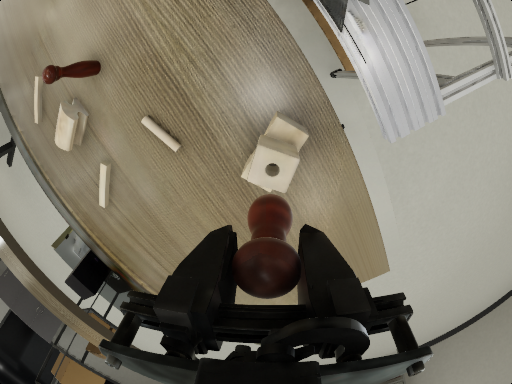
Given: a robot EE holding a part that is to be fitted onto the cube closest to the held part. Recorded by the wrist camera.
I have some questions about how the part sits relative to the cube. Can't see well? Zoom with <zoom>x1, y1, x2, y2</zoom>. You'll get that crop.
<zoom>100, 70, 370, 340</zoom>
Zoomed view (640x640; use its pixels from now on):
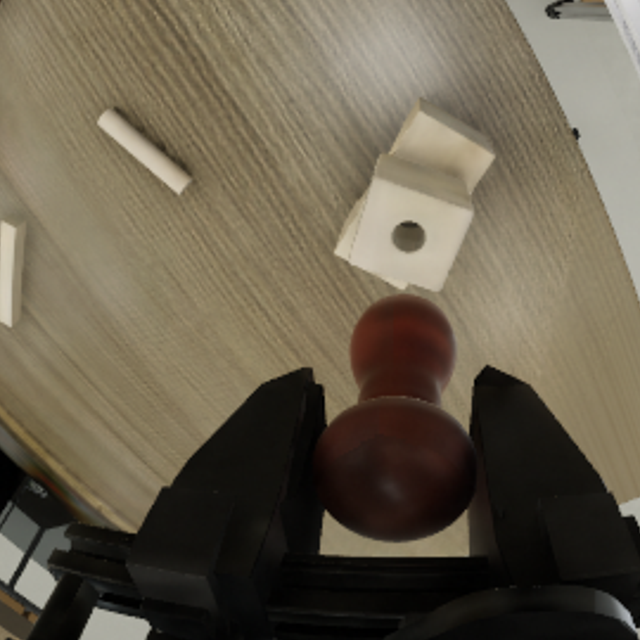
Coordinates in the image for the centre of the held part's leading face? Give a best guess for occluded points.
[404, 337]
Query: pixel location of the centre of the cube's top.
[408, 238]
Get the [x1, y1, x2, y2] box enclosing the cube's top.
[344, 176, 476, 295]
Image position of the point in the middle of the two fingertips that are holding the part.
[396, 416]
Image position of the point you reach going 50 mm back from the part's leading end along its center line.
[394, 484]
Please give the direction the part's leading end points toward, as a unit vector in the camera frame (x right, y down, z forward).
[0.09, -0.40, 0.91]
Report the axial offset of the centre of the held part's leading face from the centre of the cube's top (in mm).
33.6 mm
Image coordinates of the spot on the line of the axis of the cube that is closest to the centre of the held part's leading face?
[405, 298]
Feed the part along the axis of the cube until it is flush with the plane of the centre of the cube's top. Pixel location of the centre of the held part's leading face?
[407, 272]
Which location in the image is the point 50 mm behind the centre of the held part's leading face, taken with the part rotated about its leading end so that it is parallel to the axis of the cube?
[392, 506]
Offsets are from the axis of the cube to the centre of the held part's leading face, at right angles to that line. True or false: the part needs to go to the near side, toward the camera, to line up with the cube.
True
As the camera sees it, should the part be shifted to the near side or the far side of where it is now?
the near side
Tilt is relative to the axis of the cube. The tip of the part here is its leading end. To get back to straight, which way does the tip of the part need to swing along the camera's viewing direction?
Toward the camera
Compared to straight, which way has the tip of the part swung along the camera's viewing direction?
Away from the camera
